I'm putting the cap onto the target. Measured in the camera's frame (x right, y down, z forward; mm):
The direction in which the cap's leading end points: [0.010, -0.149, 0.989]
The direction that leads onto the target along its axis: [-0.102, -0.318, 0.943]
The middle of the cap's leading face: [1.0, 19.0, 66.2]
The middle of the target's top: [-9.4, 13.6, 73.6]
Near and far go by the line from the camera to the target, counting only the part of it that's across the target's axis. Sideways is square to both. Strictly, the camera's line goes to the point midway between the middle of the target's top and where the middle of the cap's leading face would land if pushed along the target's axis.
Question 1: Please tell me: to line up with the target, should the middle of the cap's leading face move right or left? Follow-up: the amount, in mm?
Left, 9 mm
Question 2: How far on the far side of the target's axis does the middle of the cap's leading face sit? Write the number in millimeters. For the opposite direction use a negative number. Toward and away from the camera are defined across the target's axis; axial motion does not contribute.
3
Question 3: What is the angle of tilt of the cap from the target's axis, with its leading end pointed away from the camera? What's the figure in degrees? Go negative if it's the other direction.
10
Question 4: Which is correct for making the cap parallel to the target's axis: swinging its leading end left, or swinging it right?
Left
